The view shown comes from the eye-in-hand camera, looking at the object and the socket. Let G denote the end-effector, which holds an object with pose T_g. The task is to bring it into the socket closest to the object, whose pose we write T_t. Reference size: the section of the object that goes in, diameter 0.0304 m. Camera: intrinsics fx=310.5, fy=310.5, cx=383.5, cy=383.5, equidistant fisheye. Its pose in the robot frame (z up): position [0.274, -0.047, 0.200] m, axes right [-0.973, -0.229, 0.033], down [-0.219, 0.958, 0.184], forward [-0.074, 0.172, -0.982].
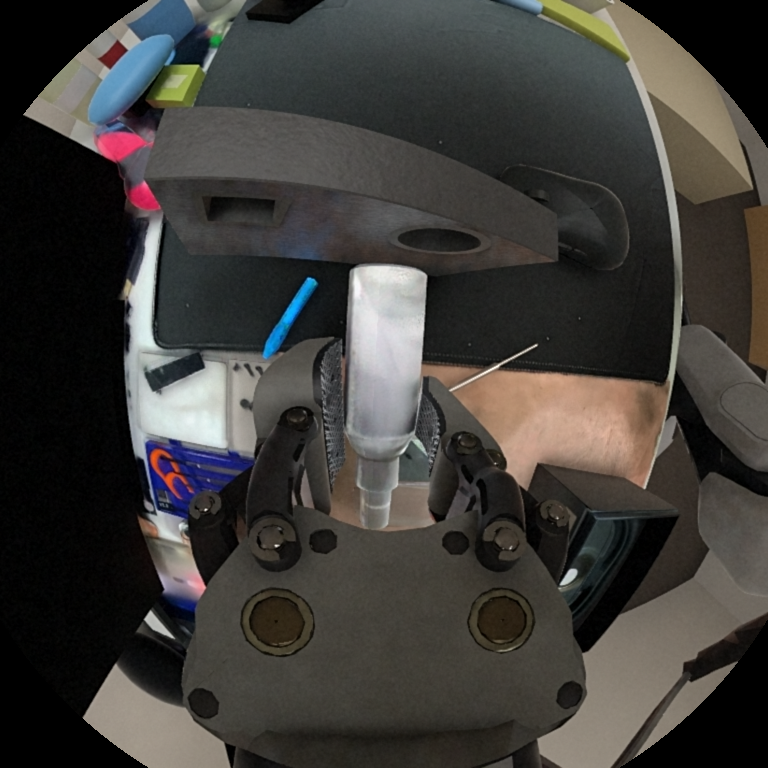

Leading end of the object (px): (388, 268)
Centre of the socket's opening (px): (439, 241)
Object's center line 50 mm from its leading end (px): (381, 390)
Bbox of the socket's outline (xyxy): [397, 228, 480, 251]
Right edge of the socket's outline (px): (480, 245)
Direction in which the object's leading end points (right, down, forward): [0.06, -0.98, -0.18]
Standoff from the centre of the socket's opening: 10.8 mm
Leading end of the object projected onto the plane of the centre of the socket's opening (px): (389, 242)
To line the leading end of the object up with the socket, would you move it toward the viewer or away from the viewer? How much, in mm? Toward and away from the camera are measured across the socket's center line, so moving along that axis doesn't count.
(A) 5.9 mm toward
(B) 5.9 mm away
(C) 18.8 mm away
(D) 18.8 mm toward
A
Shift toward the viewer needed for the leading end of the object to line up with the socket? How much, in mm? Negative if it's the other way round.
5.9
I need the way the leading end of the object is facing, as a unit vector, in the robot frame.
[0.17, -0.99, 0.00]
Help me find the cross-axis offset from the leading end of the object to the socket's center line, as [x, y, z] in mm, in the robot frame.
[-18.3, -3.3, 8.1]
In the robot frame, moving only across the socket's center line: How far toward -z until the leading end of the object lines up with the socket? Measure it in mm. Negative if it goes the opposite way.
-8.1
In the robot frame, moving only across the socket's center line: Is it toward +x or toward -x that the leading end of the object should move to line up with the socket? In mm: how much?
-x, 18.3 mm
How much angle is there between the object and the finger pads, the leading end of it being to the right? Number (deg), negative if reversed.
1
